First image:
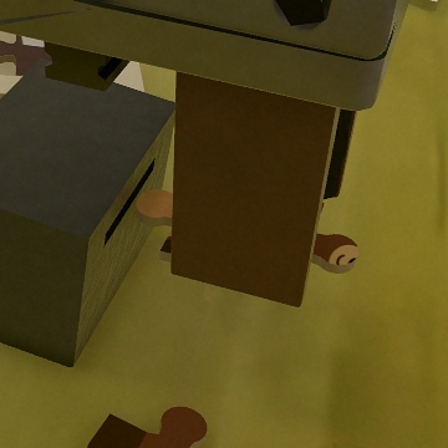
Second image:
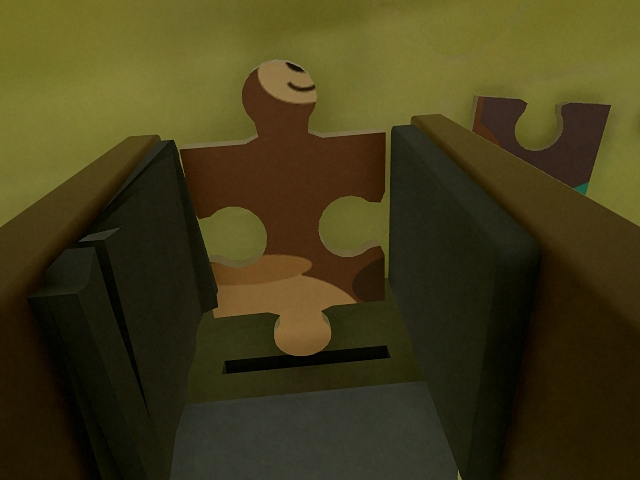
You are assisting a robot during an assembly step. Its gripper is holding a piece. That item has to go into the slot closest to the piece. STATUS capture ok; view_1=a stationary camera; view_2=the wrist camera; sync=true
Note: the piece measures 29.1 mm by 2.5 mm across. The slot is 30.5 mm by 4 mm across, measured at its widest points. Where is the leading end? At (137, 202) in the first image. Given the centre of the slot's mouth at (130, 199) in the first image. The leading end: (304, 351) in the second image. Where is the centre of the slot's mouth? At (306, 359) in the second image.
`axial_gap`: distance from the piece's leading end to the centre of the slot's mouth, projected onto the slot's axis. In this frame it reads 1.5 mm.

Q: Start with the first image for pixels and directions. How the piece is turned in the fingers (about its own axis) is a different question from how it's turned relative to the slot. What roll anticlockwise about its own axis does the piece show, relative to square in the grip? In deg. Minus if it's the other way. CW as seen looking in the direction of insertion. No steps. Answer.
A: +1
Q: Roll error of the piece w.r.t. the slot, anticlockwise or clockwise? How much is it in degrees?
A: anticlockwise, 1 degree
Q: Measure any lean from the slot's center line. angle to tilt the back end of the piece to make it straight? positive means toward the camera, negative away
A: -4°
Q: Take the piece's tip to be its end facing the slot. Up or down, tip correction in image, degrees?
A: Up 4°
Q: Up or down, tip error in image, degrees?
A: Down 4°
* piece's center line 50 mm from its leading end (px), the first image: (357, 258)
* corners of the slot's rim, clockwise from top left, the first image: (155, 156), (153, 169), (103, 247), (105, 233)
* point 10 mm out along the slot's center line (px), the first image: (173, 214)
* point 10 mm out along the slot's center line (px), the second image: (301, 312)
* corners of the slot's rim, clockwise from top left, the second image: (224, 360), (386, 345), (390, 357), (221, 374)
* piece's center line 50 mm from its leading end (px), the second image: (275, 60)
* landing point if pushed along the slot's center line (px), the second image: (305, 358)
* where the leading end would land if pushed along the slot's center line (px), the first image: (131, 200)
